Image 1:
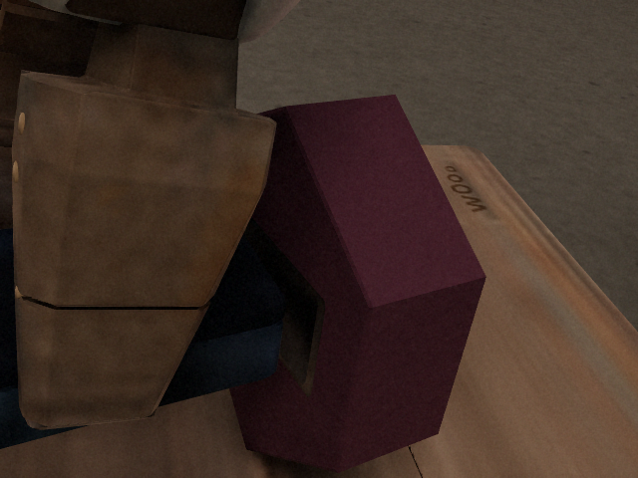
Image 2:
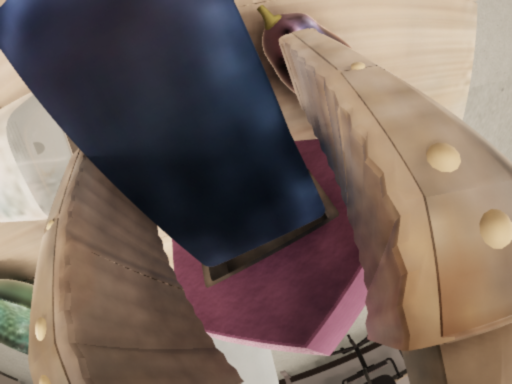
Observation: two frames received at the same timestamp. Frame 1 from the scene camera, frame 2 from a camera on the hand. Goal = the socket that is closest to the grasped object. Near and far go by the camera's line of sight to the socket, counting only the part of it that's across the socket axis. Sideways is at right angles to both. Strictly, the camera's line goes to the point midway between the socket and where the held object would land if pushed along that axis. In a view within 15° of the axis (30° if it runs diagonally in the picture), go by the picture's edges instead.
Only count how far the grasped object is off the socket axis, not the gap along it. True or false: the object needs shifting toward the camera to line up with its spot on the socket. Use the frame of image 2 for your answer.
False

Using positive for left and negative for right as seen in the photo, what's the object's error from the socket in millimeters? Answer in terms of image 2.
-1.5 mm

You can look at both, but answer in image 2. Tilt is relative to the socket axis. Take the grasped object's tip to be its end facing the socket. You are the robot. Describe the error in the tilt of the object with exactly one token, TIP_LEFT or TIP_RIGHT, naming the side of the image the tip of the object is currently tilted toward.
TIP_LEFT

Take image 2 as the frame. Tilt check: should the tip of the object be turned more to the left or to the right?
right

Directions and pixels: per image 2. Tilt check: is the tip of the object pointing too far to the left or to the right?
left

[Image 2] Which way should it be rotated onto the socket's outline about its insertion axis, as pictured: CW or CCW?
CCW
